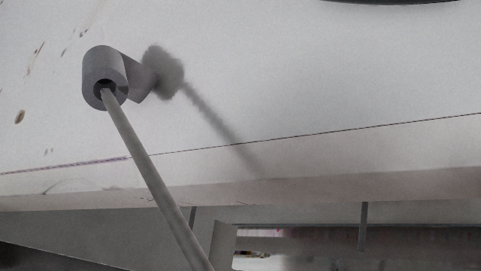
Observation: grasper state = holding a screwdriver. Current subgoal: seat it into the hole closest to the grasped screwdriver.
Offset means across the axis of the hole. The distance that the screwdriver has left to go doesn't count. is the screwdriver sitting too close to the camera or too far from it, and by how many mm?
too close to the camera, 3 mm
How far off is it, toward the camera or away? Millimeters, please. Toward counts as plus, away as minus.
+3 mm
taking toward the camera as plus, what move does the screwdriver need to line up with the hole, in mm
-3 mm
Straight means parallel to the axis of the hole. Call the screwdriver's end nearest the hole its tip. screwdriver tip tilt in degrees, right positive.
-11
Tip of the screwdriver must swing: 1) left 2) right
2
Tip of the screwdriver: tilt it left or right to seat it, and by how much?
Right by 11°
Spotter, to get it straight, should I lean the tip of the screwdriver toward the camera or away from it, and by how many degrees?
Away from the camera, 8°
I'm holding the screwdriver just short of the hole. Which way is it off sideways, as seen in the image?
Left.
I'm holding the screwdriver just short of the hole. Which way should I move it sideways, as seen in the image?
Right.
